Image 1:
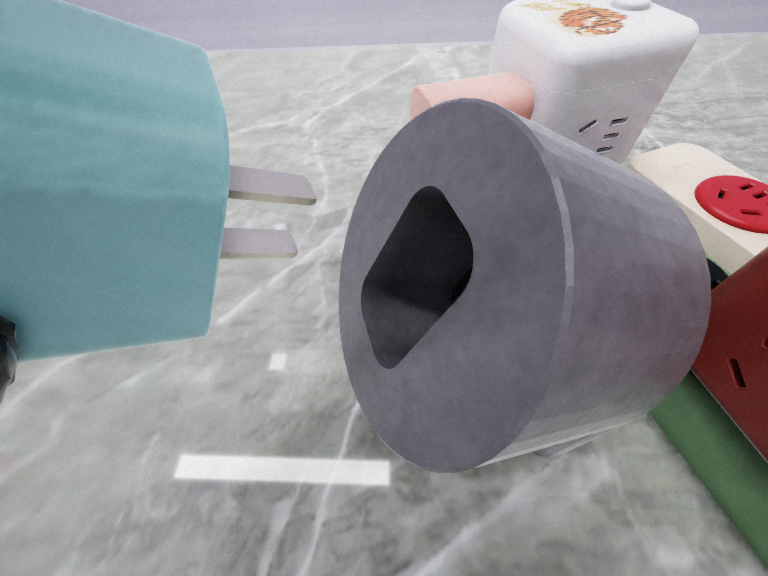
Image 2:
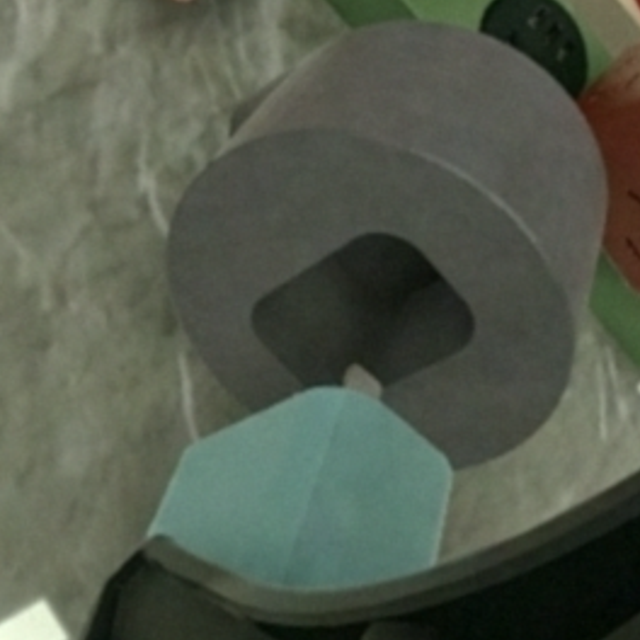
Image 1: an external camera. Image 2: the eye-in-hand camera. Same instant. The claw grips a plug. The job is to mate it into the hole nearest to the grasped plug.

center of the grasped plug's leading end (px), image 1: [303, 219]
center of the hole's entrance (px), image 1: [403, 283]
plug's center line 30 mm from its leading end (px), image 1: [85, 205]
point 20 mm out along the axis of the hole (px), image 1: [324, 276]
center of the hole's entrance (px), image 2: [357, 324]
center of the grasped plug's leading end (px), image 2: [338, 387]
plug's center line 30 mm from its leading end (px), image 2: [286, 545]
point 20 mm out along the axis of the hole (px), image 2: [320, 394]
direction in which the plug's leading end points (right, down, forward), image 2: [0.24, -0.64, 0.73]
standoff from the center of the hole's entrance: 27.1 mm
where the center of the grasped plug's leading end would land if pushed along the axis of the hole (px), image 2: [389, 288]
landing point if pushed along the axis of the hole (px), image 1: [422, 239]
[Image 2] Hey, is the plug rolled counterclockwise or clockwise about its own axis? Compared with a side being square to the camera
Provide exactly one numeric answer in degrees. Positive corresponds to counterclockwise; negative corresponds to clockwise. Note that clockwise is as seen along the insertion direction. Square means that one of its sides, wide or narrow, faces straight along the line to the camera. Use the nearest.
-33
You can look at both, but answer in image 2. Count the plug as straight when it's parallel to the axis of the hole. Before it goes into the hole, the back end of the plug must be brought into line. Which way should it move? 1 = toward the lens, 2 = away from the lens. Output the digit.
1
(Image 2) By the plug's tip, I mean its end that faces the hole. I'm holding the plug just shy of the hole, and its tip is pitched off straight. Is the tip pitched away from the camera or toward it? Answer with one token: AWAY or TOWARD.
TOWARD
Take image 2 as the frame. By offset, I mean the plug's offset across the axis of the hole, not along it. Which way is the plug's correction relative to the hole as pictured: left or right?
Left
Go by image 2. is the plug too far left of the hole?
no
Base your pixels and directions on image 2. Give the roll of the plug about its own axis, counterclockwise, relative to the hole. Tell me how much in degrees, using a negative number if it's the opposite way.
-1
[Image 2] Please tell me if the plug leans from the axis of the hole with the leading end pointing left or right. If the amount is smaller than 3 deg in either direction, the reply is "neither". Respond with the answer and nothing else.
left
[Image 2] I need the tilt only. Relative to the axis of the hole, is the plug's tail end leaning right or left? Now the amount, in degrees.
right, 7 deg
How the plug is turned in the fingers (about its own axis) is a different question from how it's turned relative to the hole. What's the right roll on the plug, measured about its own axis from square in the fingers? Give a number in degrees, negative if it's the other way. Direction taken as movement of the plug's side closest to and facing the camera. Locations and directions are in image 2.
0
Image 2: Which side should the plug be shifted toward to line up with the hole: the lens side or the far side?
the far side
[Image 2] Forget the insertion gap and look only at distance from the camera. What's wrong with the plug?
Too close to the camera.
